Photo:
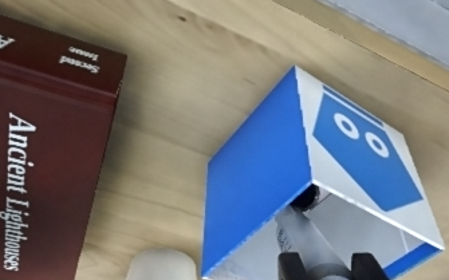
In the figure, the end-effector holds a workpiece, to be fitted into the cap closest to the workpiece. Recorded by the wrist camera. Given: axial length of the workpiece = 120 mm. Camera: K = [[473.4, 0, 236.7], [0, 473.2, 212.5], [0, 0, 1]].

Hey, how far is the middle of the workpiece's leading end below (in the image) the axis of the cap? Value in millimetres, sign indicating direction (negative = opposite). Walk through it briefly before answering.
Leading end at (288, 218), cap at (300, 193)
Gap along the axis ≈ 4.5 mm
Pushed straight in, it lands at (288, 217)
Its miss has a component of 23.8 px toward the bottom of the picture
Scale that way ≈ 1.7 px/mm
Offset = 23.8 / 1.7 = 14.0 mm
Answer: 14.0
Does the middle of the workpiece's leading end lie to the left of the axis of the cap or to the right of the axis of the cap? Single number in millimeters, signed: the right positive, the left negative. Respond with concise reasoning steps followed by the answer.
Leading end at (288, 218), cap at (300, 193)
Gap along the axis ≈ 4.5 mm
Pushed straight in, it lands at (288, 217)
Its miss has a component of 12.0 px to the left
Scale that way ≈ 1.73 px/mm
Offset = 12.0 / 1.73 = 6.9 mm
Answer: -6.9
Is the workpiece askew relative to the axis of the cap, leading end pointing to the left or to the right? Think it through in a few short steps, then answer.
Leading end at (288, 218)
50 mm back along its center line: (302, 240)
If it were straight, that would be at (298, 238)
The difference has a component of 4.2 px to the right
At about 2.14 px/mm, that's 4.2 / 2.14 = 2.0 mm
Its tail end leans asin(2.0 / 50) = 2° that way, so its leading end points to the left
Answer: left
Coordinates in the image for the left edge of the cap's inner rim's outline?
(285, 193)
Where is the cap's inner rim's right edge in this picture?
(316, 193)
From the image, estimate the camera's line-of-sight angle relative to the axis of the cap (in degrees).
10°
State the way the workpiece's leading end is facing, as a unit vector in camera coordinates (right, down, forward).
[-0.02, -0.20, 0.98]
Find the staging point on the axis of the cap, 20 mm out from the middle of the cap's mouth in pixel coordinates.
(304, 198)
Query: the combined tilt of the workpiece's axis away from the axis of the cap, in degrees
3°
